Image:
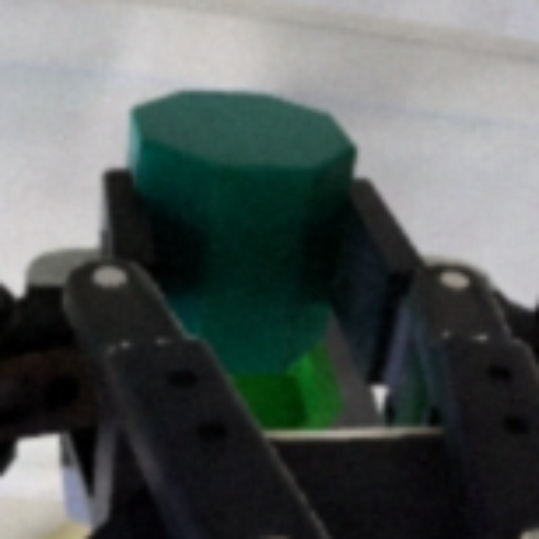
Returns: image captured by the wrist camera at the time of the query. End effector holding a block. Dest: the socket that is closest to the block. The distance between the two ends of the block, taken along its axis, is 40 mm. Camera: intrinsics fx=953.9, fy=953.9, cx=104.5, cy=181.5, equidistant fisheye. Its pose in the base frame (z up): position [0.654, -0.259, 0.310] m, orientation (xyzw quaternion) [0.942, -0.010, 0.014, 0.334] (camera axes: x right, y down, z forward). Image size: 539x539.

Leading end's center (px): [220, 320]
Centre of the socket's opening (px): [215, 379]
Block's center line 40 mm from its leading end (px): [243, 124]
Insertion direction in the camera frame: [0.03, 0.78, 0.63]
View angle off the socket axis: 39 degrees
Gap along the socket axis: 11.8 mm
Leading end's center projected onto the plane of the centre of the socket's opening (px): [217, 360]
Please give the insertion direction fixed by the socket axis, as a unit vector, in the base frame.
[0.02, -1.00, 0.00]
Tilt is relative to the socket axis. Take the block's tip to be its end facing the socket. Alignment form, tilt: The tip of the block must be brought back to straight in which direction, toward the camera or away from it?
The tip must be brought back 15° away from the camera.
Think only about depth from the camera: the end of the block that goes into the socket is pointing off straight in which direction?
Toward the camera
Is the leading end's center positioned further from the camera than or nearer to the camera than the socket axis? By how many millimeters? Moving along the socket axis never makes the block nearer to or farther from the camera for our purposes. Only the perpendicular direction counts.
Further, 5.0 mm
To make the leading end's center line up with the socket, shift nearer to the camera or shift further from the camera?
Nearer
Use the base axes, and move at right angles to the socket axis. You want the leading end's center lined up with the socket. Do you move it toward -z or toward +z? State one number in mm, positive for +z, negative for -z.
4.9
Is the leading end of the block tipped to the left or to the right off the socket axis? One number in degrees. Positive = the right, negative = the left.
-2
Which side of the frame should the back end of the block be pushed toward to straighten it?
Left
